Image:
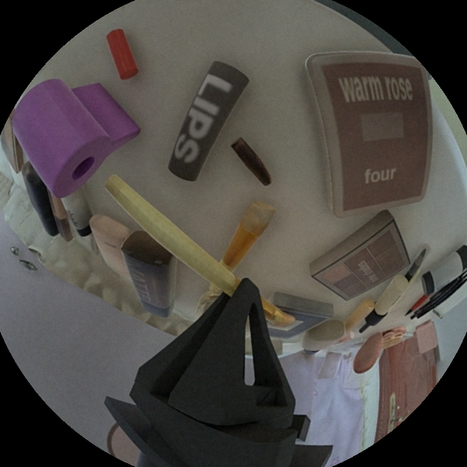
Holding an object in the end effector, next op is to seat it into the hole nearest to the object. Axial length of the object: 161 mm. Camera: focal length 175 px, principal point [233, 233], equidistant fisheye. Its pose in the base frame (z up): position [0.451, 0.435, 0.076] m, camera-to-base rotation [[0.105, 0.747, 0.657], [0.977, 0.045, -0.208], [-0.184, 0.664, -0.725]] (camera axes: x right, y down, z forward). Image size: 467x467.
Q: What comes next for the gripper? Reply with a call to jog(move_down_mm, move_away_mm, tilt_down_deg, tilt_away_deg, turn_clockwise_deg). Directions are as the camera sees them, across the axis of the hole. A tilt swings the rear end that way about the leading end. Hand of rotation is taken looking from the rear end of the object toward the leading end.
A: jog(4.8, -3.2, 3, -2, 0)
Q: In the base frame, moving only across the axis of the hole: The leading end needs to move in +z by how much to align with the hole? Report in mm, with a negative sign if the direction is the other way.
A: 6
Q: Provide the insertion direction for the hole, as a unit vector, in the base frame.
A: [-0.86, -0.52, 0.00]
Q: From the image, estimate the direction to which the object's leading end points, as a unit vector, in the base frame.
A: [-0.85, -0.52, 0.06]
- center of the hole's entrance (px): [83, 168]
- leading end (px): [108, 179]
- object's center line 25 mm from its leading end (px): [150, 218]
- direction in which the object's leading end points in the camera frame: [-0.61, -0.62, -0.50]
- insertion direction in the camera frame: [-0.59, -0.66, -0.46]
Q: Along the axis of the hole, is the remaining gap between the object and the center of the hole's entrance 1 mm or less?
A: no
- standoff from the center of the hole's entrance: 11 mm
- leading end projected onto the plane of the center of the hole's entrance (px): [93, 161]
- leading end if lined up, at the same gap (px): [99, 187]
